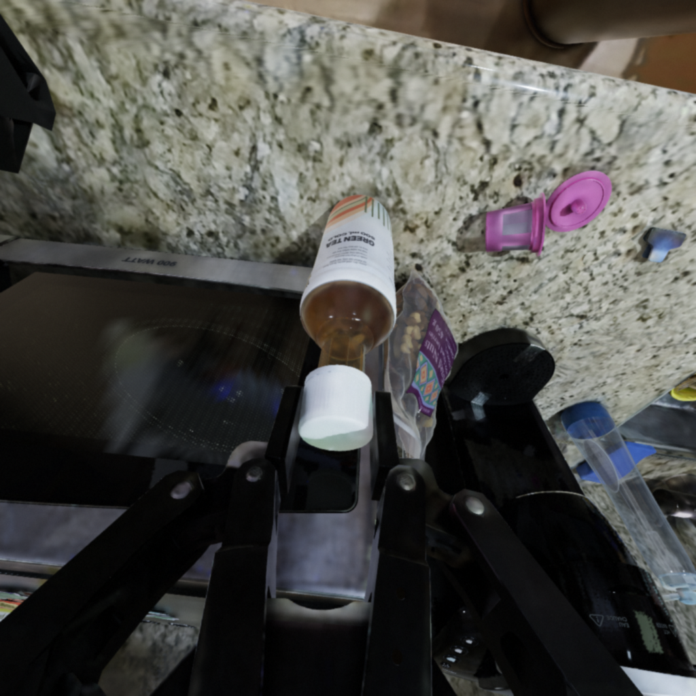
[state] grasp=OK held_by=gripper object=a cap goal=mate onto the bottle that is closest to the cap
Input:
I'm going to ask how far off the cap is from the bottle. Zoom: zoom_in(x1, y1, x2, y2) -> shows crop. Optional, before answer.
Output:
zoom_in(240, 250, 440, 450)
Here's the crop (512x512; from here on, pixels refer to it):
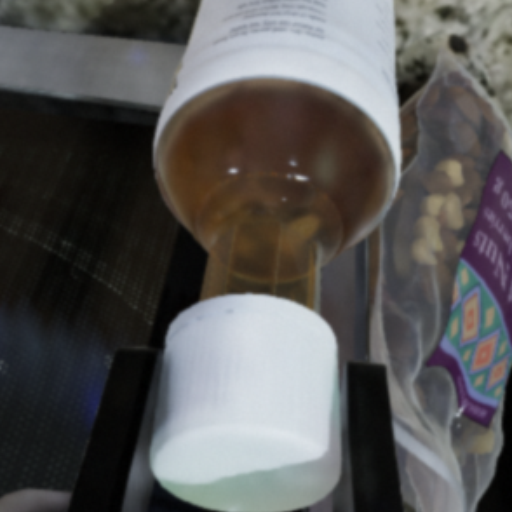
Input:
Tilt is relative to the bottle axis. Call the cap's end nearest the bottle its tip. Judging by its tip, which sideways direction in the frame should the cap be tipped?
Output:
Right
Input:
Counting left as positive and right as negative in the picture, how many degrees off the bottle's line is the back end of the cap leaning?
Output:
-1.5°
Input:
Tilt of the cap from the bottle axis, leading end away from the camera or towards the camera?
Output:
Towards
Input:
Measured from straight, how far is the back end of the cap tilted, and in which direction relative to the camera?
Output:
4.8°, away from the camera
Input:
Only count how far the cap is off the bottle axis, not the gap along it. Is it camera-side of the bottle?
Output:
Yes.
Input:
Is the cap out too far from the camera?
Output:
No
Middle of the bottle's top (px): (257,333)
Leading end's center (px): (251,346)
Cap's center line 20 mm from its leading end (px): (241,451)
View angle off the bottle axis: 49.9°
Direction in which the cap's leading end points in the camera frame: [0.05, -0.75, 0.66]
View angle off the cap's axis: 55.8°
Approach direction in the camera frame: [0.07, -0.69, 0.72]
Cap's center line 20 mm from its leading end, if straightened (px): (239,445)
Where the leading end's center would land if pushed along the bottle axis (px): (259,280)
